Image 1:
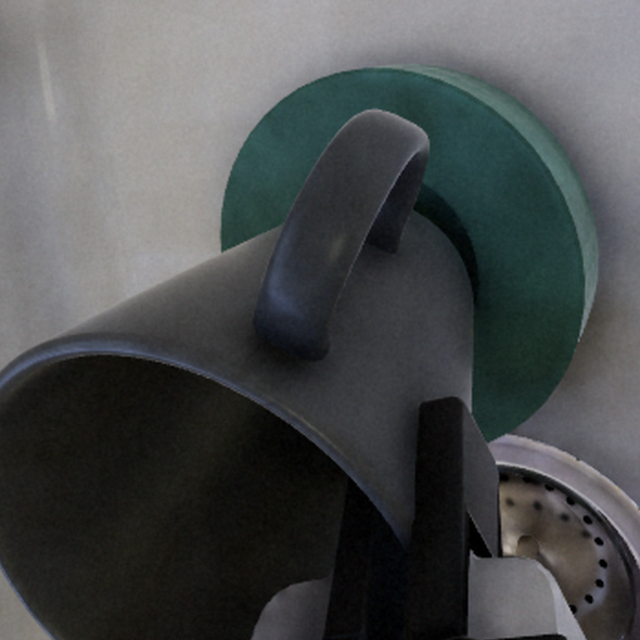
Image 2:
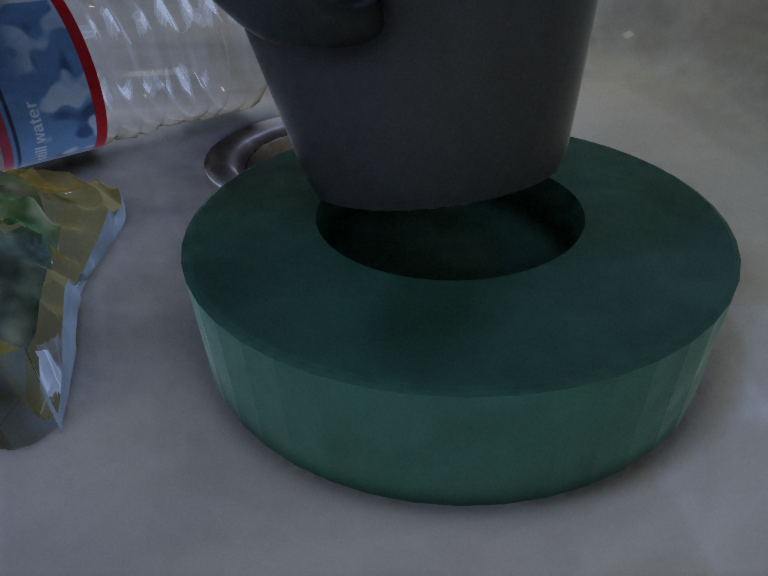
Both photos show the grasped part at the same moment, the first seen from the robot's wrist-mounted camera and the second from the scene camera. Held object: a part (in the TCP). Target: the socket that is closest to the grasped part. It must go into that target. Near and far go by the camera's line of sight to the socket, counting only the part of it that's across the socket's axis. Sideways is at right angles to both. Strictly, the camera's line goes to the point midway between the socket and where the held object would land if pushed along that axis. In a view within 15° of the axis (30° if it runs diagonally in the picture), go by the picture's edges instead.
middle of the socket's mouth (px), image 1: [380, 268]
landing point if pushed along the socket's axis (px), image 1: [389, 276]
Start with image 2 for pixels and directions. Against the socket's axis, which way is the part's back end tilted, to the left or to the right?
left
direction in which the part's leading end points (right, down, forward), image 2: [0.13, 0.89, 0.43]
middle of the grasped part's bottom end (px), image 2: [434, 174]
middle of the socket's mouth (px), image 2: [447, 206]
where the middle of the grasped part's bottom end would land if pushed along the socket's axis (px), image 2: [434, 203]
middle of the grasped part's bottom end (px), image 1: [379, 284]
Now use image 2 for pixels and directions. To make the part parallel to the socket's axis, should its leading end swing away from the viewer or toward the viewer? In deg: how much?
9 degrees away
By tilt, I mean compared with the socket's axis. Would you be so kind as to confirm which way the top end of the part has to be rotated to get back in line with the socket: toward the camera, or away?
Toward
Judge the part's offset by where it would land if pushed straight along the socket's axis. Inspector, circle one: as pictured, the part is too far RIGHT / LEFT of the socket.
Left
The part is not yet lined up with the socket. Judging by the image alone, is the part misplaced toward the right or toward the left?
Toward the left
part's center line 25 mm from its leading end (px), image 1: [347, 331]
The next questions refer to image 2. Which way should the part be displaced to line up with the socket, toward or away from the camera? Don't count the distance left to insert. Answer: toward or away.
toward
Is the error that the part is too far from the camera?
Yes
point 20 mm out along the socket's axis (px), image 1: [350, 290]
